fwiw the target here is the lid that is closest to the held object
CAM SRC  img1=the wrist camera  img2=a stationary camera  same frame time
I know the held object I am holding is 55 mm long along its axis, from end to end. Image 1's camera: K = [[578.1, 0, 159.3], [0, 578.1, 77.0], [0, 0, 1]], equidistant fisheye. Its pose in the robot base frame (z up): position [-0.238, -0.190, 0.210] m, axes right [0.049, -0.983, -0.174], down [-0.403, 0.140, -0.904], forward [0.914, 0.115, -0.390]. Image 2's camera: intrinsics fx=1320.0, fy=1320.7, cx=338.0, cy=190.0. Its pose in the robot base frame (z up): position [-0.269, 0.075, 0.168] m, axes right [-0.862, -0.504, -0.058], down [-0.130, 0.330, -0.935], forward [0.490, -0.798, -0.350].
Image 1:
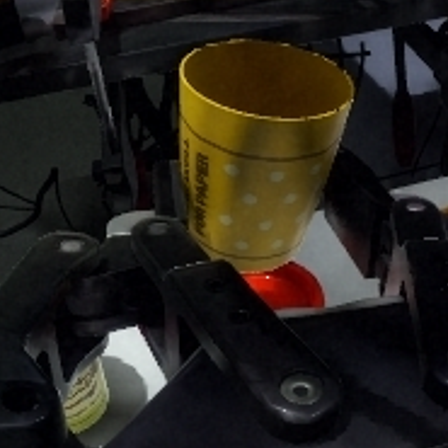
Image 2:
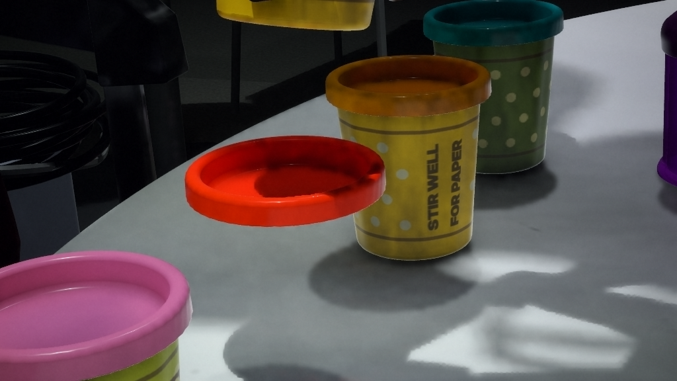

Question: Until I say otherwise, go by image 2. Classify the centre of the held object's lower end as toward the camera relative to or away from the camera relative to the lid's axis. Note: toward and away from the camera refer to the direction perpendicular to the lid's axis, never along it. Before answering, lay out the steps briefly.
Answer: Image 2: bottom at (292, 23), lid at (284, 166)
Image 1: bottom at (242, 233), lid at (253, 301)
Let g be the gap along the axis, d the offset away from image 2's camera, and s the offset to the right in image 2
s ≈ 4.5 mm
In image 2 it looks 34.3 mm out along the axis: 0.94 g + 0.33 d = 34.3
In image 1 it looks -0.9 mm across the axis (right is positive): 0.84 d + 0.55 s = -0.9
Solving: g = 37.9 mm, d = -4.0 mm
Final answer: Toward

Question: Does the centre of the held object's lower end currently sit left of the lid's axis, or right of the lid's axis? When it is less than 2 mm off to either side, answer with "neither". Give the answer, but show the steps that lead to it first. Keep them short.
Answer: Bottom at (292, 23), lid at (284, 166)
Gap along the axis ≈ 37.8 mm
Pushed straight in, it lands at (303, 170)
Its miss has a component of 17.9 px right
Scale that way ≈ 3.94 px/mm
Offset = 17.9 / 3.94 = 4.5 mm
Final answer: Right

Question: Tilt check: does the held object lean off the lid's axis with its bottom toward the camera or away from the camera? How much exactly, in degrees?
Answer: Toward, 10 degrees

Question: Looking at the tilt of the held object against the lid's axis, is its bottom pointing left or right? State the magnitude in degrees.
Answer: Left, 9 degrees
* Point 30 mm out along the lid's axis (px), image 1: (246, 239)
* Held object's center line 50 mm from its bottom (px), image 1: (266, 92)
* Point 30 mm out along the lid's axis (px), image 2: (276, 52)
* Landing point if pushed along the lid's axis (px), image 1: (252, 314)

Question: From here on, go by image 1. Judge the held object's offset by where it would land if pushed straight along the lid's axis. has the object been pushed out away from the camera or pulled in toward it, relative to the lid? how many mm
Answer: pulled in toward the camera, 6.0 mm

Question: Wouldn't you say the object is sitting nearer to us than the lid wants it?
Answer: Yes
